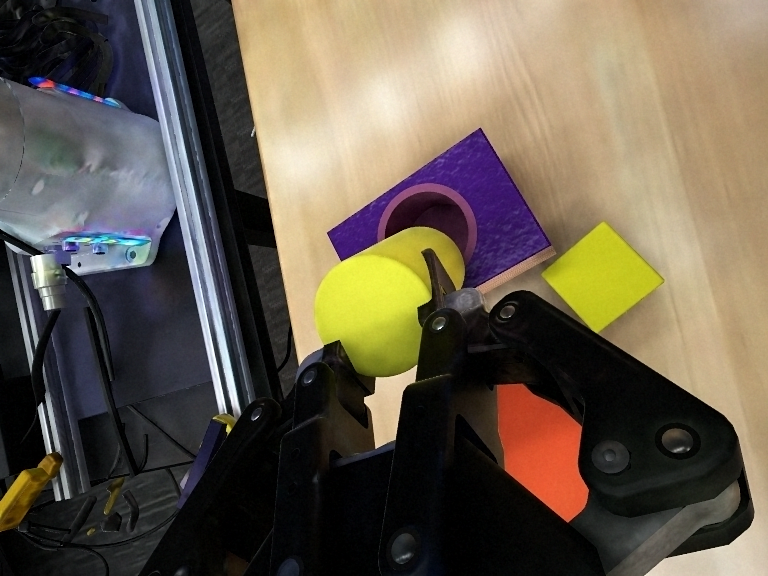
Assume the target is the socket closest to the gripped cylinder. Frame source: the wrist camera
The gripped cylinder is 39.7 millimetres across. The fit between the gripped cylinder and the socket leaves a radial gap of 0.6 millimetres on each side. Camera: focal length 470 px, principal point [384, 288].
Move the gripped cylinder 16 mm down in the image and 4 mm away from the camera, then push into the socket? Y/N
No. That move goes the wrong way. Swing the gripped cylinder's back end 12 degrees up in the image and 9 degrees away from the camera, pivoting on its leading end. Shift the gripped cylinder 16 mm up in the image and 4 mm away from the camera. Then guide it straight in.
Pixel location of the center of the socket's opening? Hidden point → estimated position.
[425, 235]
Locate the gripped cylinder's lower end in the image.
[421, 269]
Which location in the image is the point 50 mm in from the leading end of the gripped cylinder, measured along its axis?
[393, 297]
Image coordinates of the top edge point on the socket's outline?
[435, 192]
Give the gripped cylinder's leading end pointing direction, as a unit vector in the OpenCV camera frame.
[0.27, -0.23, 0.93]
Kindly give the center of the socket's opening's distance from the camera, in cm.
22.3 cm
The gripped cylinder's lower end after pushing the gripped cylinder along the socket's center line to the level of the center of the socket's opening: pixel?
[425, 270]
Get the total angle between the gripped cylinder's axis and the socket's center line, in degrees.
15 degrees
